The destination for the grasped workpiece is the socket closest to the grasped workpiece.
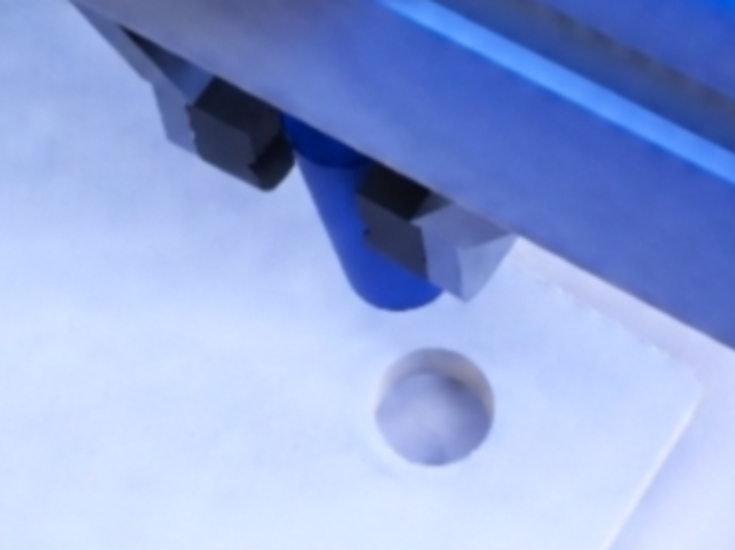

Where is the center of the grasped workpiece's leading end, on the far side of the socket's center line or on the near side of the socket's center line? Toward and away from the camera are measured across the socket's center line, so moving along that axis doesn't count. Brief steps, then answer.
Lower end at (401, 257), socket at (432, 406)
Gap along the axis ≈ 39.7 mm
Pushed straight in, it lands at (399, 338)
Its miss has a component of 66.7 px to the far side
Scale that way ≈ 6.76 px/mm
Offset = 66.7 / 6.76 = 9.9 mm
=> far side

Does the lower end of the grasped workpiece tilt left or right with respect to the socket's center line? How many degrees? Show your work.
Lower end at (401, 257)
30 mm back along its center line: (367, 169)
If it were straight, that would be at (403, 186)
The difference has a component of 36.9 px left
At about 8.06 px/mm, that's 36.9 / 8.06 = 4.6 mm
Its back end leans asin(4.6 / 30) = 9° that way, so its lower end points right
=> right, 9°

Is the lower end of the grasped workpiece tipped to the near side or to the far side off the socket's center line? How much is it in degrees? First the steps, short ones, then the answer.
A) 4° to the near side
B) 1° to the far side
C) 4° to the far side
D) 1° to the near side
Lower end at (401, 257)
30 mm back along its center line: (367, 169)
If it were straight, that would be at (403, 186)
The difference has a component of 17.1 px to the far side
At about 7.64 px/mm, that's 17.1 / 7.64 = 2.2 mm
Its back end leans asin(2.2 / 30) = 4° that way, so its lower end points to the near side
=> A

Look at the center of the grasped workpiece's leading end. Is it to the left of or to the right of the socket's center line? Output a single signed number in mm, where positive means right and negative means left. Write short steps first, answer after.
Lower end at (401, 257), socket at (432, 406)
Gap along the axis ≈ 39.7 mm
Pushed straight in, it lands at (399, 338)
Its miss has a component of 36.1 px left
Scale that way ≈ 7.02 px/mm
Offset = 36.1 / 7.02 = 5.1 mm
=> -5.1
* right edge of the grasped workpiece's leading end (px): (460, 256)
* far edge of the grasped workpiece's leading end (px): (405, 202)
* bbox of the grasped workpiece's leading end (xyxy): [343, 202, 460, 312]
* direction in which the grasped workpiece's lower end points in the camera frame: [0.20, 0.34, 0.92]
